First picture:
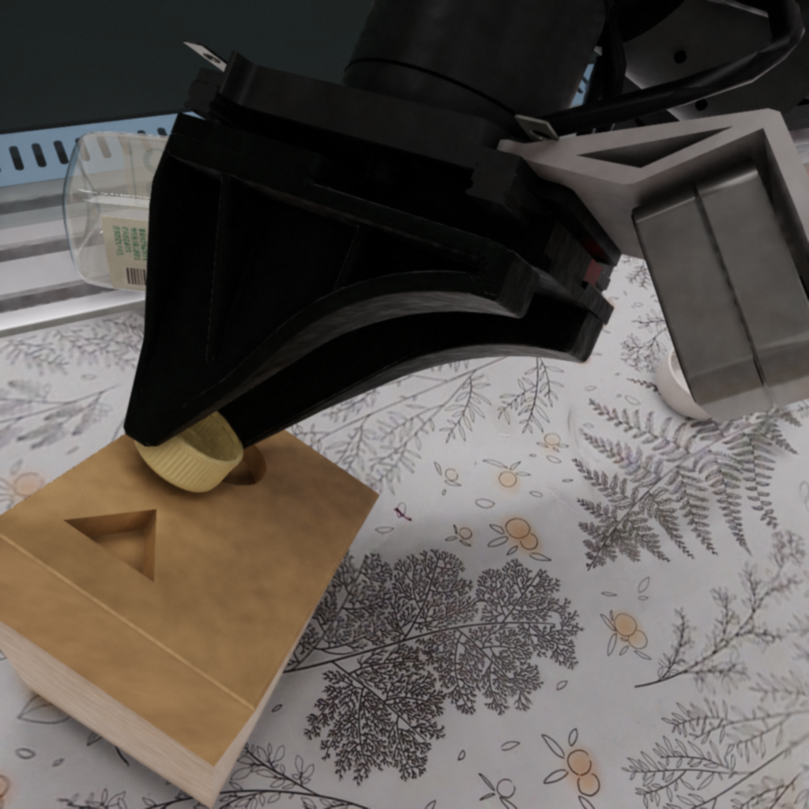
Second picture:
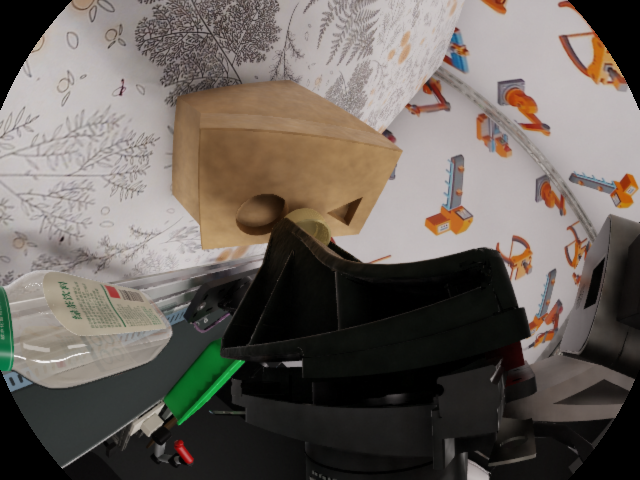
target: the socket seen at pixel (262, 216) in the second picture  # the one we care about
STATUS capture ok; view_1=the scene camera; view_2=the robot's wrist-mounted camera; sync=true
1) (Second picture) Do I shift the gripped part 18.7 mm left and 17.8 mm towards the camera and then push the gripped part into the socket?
No. Tilt the gripped part's tail end 12 degrees away from the camera, pivoting on its leading end. Then make that move, and slide it straight in.
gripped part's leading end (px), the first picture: x=174, y=457
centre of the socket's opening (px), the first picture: x=222, y=451
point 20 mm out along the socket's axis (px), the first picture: x=249, y=405
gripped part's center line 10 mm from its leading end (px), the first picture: x=194, y=434
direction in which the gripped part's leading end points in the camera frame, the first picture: [-0.67, 0.69, 0.26]
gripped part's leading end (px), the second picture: x=301, y=227
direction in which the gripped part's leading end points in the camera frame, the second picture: [-0.32, -0.60, 0.73]
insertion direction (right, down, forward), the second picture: [-0.39, -0.72, 0.58]
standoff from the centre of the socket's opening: 4.9 mm
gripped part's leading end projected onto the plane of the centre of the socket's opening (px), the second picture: x=298, y=222
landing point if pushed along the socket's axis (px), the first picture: x=167, y=469

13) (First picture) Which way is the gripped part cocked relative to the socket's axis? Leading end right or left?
left
